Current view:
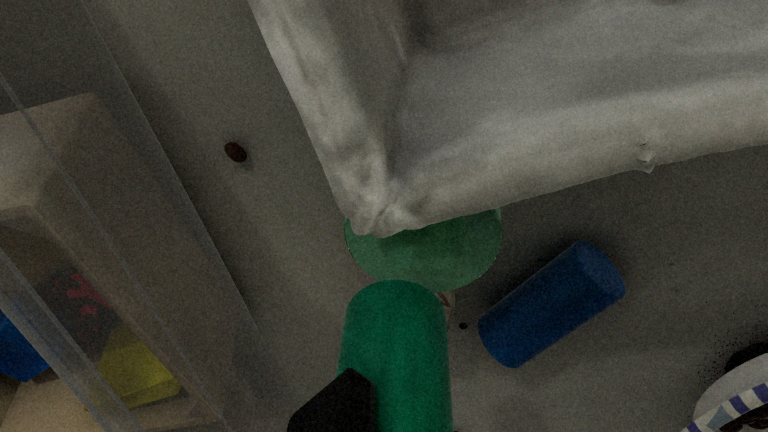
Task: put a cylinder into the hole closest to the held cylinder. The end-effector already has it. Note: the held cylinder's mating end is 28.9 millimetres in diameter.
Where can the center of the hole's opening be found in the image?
(421, 237)
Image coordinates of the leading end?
(395, 319)
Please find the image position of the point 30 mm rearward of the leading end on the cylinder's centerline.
(392, 400)
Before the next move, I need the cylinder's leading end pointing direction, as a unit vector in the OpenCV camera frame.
[0.04, -0.51, 0.86]
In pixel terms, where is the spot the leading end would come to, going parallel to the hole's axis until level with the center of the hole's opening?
(405, 241)
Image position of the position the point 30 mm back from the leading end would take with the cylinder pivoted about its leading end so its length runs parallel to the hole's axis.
(383, 408)
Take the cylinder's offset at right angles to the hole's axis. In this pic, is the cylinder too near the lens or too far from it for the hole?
Too far
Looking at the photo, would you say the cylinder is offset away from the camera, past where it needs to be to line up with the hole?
Yes
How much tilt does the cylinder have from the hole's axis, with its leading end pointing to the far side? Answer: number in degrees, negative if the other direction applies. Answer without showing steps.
+7
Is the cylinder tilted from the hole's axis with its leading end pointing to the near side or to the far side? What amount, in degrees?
Far side, 7 degrees
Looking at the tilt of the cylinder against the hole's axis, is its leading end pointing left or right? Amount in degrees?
Left, 4 degrees
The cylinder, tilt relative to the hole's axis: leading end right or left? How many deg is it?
Left, 4 degrees
